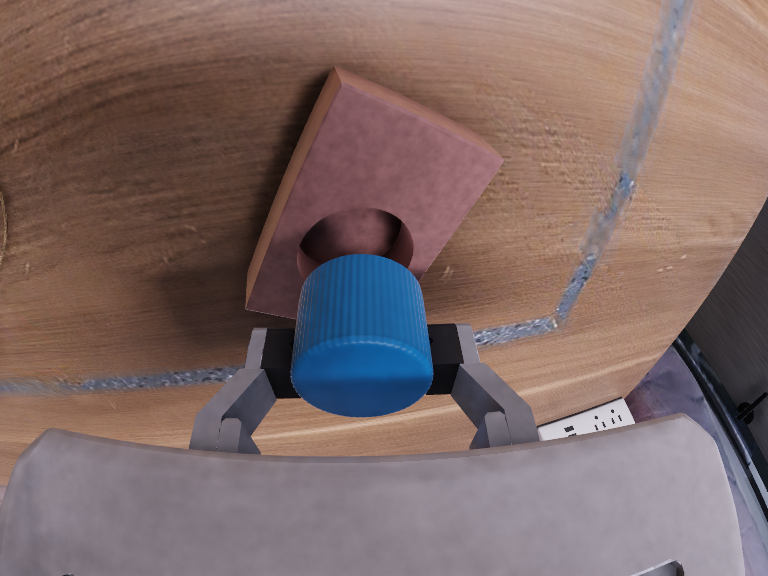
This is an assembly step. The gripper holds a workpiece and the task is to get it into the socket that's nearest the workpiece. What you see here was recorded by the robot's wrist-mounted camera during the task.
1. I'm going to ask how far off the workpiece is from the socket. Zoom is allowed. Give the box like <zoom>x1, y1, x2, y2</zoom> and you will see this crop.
<zoom>130, 60, 470, 400</zoom>
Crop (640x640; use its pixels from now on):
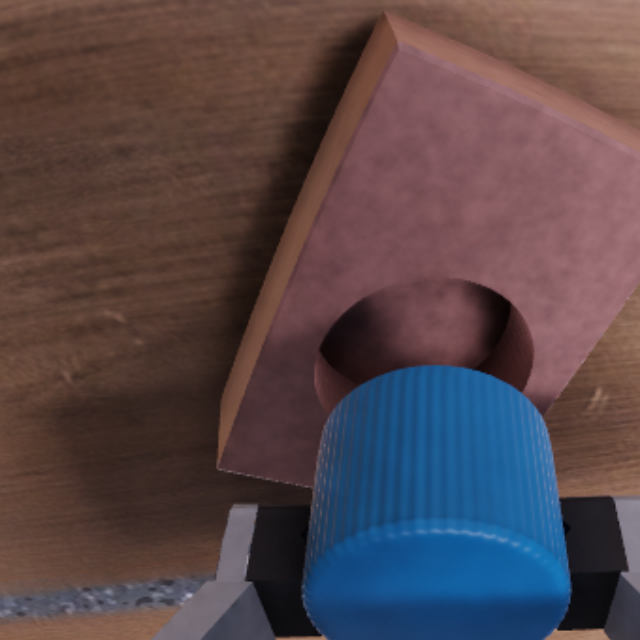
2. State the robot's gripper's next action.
Tilt the workpiece's rear end 9° right and 3° away from the camera, pivoting on its leading end. Shift the workpiece 2.0 mm right and 2.6 mm away from the camera. Then slide it straight in.
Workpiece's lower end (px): (435, 456)
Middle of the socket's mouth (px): (425, 371)
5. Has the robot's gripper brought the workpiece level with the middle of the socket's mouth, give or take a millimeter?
No
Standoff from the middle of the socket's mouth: 26.3 mm
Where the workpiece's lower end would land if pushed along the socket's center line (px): (414, 364)
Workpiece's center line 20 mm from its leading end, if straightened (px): (455, 544)
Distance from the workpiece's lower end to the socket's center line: 3.3 mm
